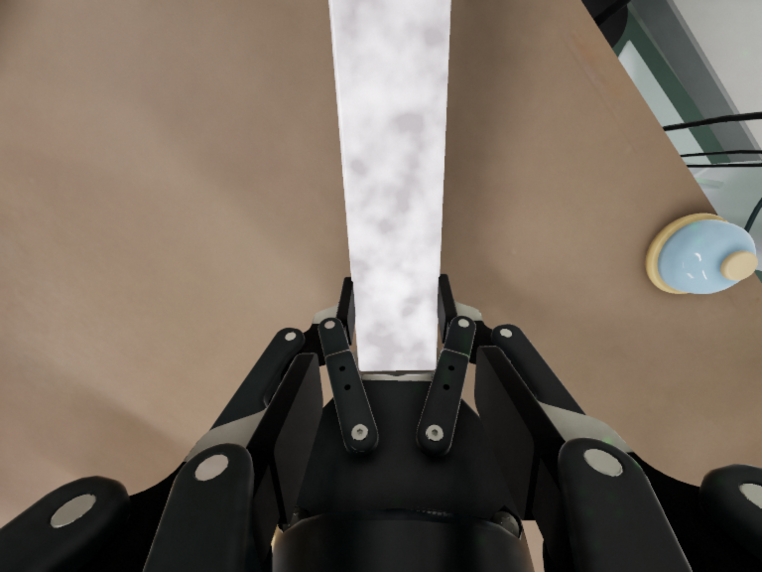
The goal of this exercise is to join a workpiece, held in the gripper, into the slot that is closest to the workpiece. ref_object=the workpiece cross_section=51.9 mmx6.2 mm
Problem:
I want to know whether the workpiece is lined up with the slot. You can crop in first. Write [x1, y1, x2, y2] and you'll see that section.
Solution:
[210, 140, 620, 550]
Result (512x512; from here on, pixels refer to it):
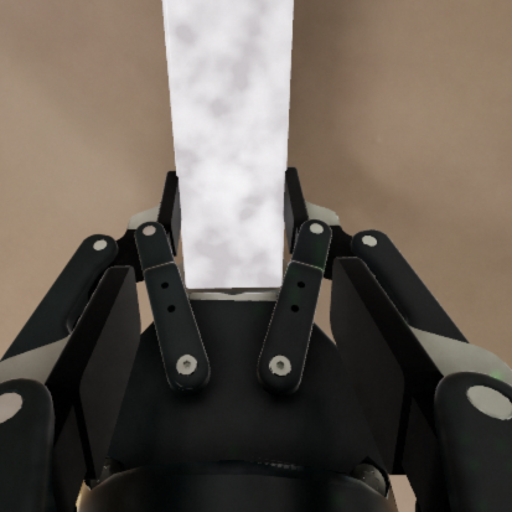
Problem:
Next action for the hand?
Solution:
Swing the workpiece's tail end 9 degrees toward the camera, pivoting on its leading end. Then guide it straight in.
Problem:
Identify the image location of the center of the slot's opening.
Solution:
(234, 296)
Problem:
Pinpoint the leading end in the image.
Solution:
(233, 285)
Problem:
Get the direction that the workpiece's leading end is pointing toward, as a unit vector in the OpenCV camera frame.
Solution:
[0.04, 0.92, 0.39]
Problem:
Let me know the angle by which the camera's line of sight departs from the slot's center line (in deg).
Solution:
40
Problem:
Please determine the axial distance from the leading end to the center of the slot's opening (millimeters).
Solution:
8.5
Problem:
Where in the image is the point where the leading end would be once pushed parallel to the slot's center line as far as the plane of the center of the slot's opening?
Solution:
(233, 296)
